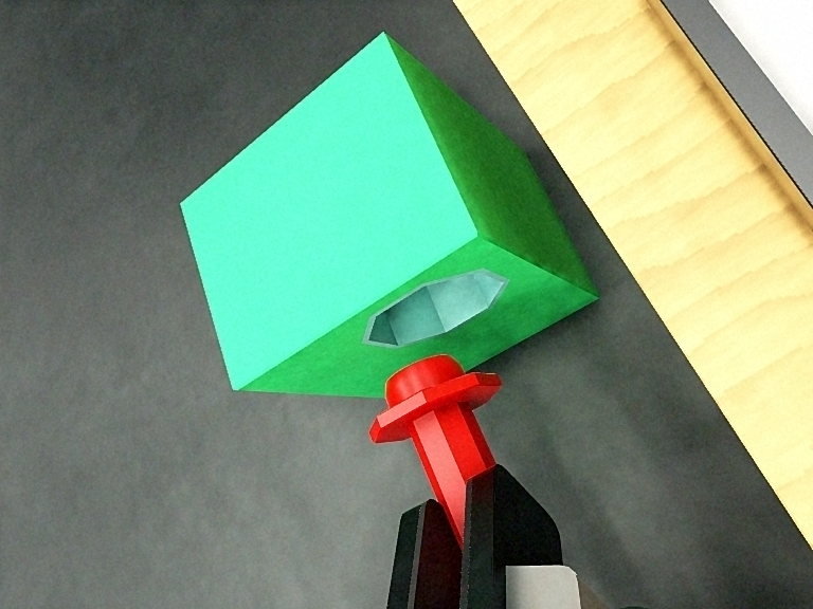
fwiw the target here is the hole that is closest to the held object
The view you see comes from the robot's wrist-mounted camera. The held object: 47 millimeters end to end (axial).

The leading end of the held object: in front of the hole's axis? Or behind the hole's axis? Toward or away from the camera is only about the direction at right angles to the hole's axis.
behind
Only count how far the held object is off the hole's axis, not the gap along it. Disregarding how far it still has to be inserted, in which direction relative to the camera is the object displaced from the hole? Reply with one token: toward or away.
away
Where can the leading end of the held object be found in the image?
[418, 370]
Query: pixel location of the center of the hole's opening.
[435, 311]
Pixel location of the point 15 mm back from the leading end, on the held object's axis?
[446, 434]
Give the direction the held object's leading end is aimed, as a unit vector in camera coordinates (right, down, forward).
[-0.38, -0.86, 0.34]
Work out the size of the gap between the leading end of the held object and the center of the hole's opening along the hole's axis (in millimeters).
10.1
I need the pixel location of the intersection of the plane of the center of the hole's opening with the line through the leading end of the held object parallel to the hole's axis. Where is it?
[402, 330]
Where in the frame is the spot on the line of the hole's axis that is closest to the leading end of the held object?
[452, 352]
